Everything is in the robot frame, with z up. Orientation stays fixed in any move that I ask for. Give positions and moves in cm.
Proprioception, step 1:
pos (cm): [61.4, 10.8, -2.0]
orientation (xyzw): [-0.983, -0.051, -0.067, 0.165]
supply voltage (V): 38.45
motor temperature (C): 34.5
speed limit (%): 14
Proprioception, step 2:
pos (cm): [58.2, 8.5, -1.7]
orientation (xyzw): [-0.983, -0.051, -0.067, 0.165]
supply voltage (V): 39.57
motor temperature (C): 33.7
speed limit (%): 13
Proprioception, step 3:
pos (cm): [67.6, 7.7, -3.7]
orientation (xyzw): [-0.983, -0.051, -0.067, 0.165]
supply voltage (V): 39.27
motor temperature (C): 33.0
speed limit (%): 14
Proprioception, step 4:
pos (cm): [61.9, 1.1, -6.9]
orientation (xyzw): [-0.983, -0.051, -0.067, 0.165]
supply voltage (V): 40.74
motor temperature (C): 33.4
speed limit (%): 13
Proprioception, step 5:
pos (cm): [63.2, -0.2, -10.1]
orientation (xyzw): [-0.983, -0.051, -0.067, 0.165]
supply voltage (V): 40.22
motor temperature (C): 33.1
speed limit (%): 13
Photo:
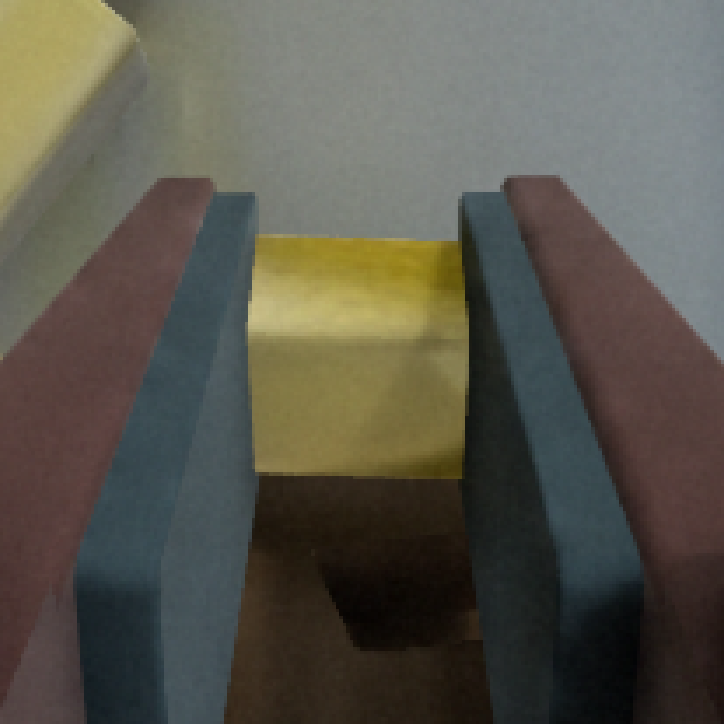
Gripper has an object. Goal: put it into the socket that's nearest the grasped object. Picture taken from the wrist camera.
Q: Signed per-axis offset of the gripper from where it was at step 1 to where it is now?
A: [1.8, -11.0, -8.1]

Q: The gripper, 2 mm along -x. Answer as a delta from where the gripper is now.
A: [-0.2, 0.0, 0.0]
